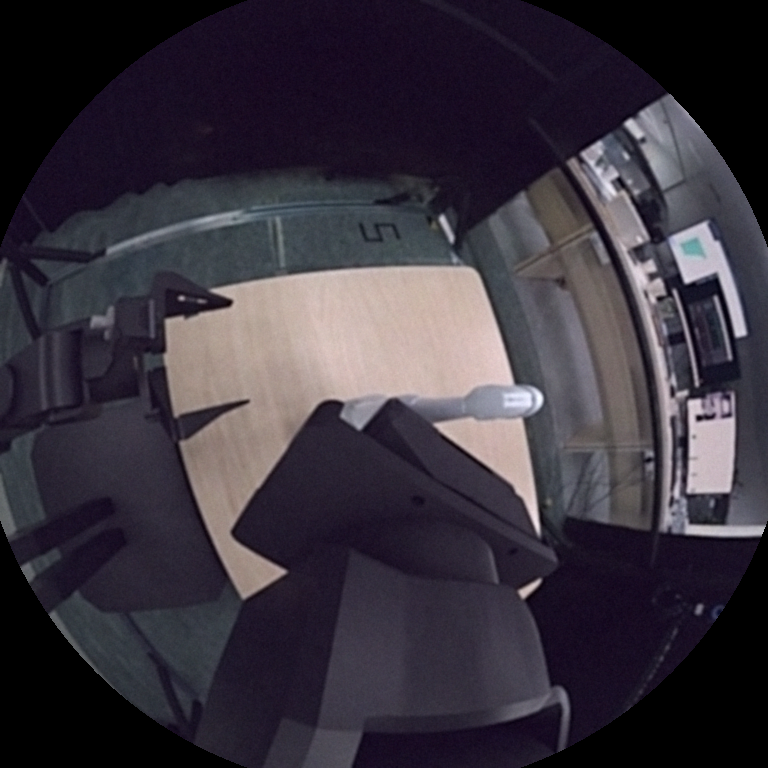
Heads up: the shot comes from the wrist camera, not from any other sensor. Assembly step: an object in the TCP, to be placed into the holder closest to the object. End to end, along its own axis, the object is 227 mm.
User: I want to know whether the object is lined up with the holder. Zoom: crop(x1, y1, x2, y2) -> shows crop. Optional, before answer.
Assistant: crop(330, 340, 450, 460)
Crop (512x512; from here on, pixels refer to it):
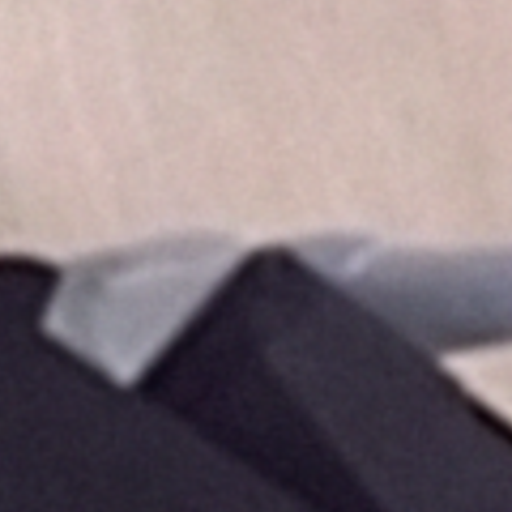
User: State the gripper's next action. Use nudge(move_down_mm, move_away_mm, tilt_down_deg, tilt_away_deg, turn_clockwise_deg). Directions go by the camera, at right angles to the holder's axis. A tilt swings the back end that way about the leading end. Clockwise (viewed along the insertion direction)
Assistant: nudge(0.0, 2.6, 0, 6, 0)
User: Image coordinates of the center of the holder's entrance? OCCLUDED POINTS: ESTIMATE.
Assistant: [150, 325]
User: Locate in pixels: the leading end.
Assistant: [143, 326]
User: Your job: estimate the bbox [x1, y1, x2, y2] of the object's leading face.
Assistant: [94, 276, 192, 376]
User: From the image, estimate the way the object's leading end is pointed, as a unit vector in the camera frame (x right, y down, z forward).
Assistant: [-0.29, 0.13, 0.95]
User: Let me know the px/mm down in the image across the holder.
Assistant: 4.1
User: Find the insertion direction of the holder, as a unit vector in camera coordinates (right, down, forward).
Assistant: [-0.39, 0.15, 0.91]
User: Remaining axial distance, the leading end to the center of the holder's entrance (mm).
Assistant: Unclear from this far: roughly 0 to 16 mm. A closer look would help.
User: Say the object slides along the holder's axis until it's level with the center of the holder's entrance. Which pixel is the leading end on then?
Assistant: [140, 326]
